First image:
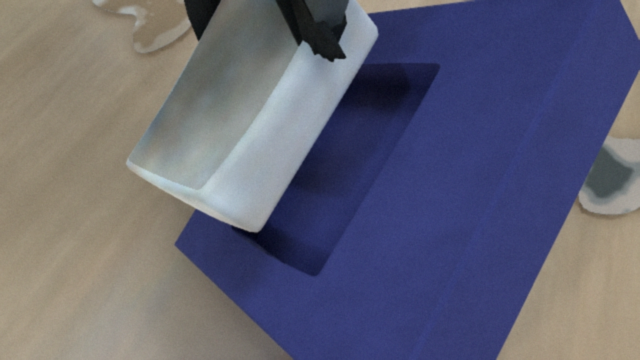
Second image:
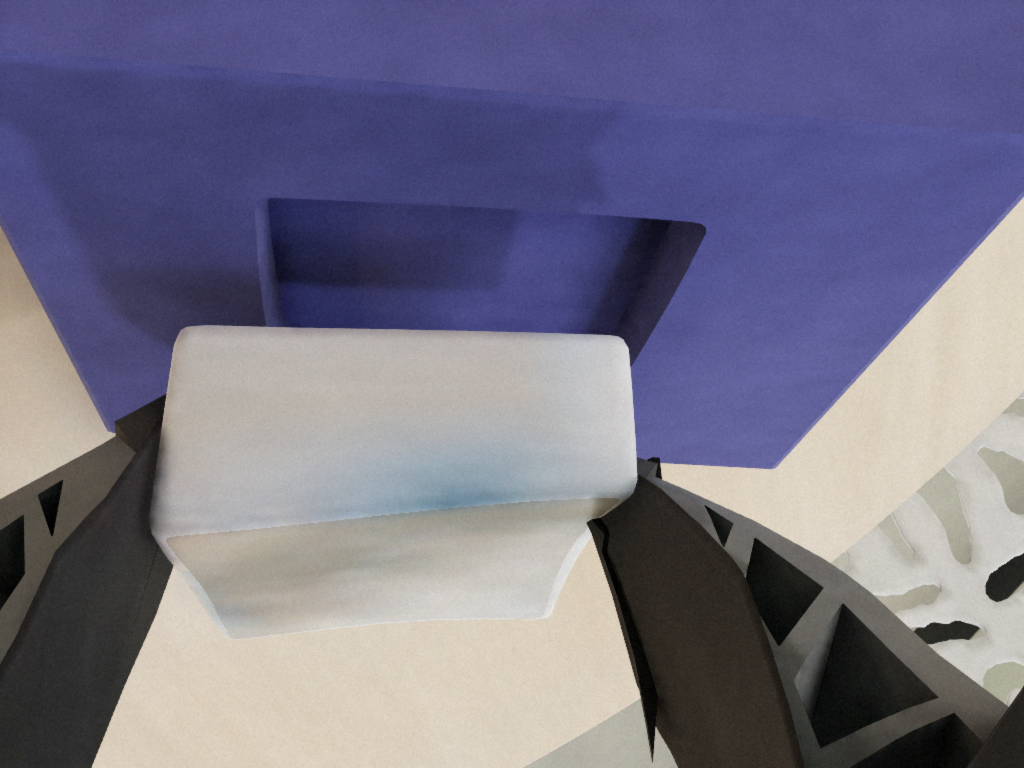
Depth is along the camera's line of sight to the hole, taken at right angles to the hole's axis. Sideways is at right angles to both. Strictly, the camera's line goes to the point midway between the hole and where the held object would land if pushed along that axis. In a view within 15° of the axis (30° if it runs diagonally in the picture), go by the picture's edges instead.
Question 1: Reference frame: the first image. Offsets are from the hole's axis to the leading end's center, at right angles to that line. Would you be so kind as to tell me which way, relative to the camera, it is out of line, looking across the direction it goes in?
Away from the camera
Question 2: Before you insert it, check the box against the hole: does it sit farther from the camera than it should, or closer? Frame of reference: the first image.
Farther
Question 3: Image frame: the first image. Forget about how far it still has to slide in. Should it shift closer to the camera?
Yes
